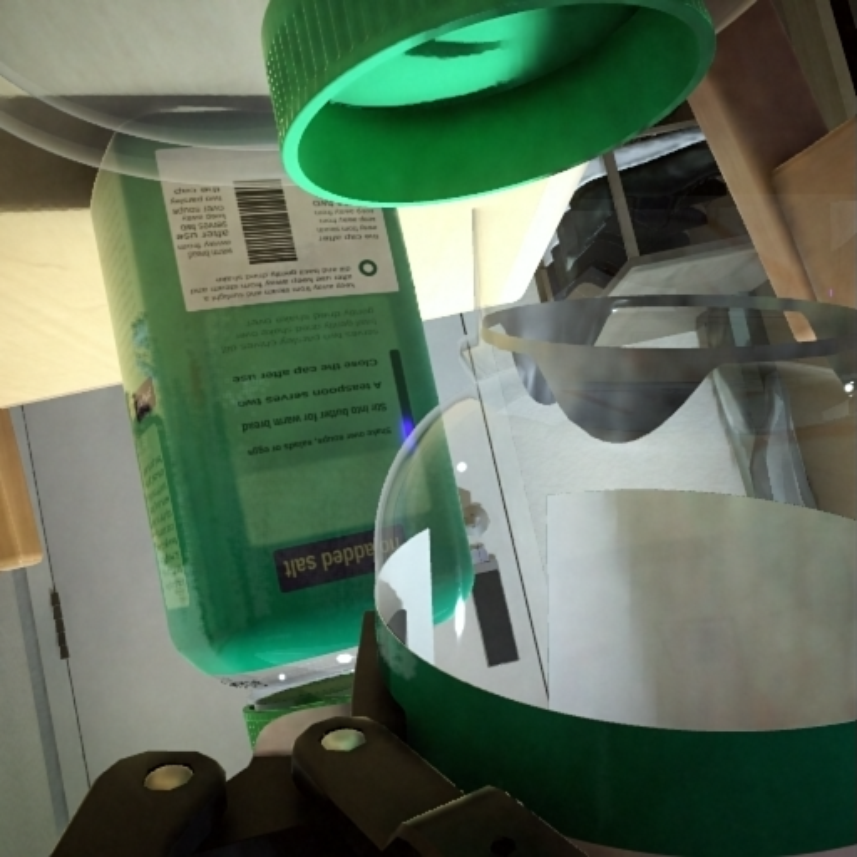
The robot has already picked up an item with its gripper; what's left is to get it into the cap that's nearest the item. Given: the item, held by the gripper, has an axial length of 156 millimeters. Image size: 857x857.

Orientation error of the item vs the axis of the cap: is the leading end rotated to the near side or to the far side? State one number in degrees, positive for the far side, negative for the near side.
-18

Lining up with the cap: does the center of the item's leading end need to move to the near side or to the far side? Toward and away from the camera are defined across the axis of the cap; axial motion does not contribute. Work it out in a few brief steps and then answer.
Leading end at [672, 201], cap at [496, 117]
Gap along the axis ≈ 19.2 mm
Pushed straight in, it lands at [636, 58]
Its miss has a component of 14.6 px to the near side
Scale that way ≈ 3.0 px/mm
Offset = 14.6 / 3.0 = 4.9 mm
So: far side

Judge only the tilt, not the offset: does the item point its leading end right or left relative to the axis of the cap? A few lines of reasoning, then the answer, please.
Leading end at [672, 201]
50 mm back along its center line: [664, 573]
If it were straight, that would be at [772, 594]
The difference has a component of 95.9 px left
At about 7.98 px/mm, that's 95.9 / 7.98 = 12.0 mm
Its back end leans asin(12.0 / 50) = 14° that way, so its leading end points right
So: right

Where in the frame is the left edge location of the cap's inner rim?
[307, 175]

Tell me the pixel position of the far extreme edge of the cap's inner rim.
[523, 178]

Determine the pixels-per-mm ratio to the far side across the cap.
2.9

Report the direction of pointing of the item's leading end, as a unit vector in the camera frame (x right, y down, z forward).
[-0.04, -0.97, -0.24]
